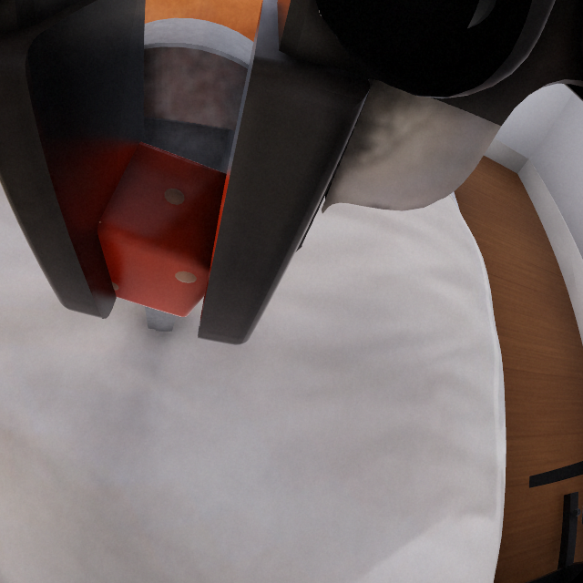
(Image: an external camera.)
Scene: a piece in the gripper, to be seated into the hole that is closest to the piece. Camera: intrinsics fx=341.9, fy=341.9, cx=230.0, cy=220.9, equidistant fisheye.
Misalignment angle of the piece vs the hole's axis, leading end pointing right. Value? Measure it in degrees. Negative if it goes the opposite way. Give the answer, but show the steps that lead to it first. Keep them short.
Leading end at [171, 191]
10 mm back along its center line: [155, 243]
If it were straight, that would be at [163, 243]
The difference has a component of 7.4 px left
At about 7.37 px/mm, that's 7.4 / 7.37 = 1.0 mm
Its tail end leans asin(1.0 / 10) = 6° that way, so its leading end points right
Answer: 6

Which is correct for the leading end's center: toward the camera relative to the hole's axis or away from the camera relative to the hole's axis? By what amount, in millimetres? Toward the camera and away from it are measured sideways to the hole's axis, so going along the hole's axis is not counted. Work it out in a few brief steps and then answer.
Leading end at [171, 191], hole at [174, 165]
Gap along the axis ≈ 6.4 mm
Pushed straight in, it lands at [175, 164]
Its miss has a component of 0.5 px toward the camera
Scale that way ≈ 4.53 px/mm
Offset = 0.5 / 4.53 = 0.1 mm
Answer: toward, 0.1 mm

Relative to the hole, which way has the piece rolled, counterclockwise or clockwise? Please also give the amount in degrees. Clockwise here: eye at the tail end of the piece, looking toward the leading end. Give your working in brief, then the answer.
Across its leading end, its midline runs from [122, 174] to [219, 209]
Matched to the hole, that would run from [122, 181] to [222, 202]
So it's rolled about 12° clockwise
Answer: clockwise, 12°

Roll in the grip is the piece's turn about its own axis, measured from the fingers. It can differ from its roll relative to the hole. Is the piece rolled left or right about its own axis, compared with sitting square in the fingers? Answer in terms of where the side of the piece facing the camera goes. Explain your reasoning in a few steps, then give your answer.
Across its leading end, its midline runs from [122, 174] to [219, 209]
Square in the fingers, that would run from [122, 183] to [222, 200]
So it's rolled about 15° right
Answer: right

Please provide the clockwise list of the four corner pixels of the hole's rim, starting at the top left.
[122, 113], [238, 130], [217, 207], [123, 195]

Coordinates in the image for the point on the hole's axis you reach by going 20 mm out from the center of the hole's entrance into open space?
[158, 266]

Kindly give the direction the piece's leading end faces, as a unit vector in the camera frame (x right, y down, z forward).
[0.10, -0.75, 0.65]

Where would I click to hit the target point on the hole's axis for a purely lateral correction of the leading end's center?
[169, 192]
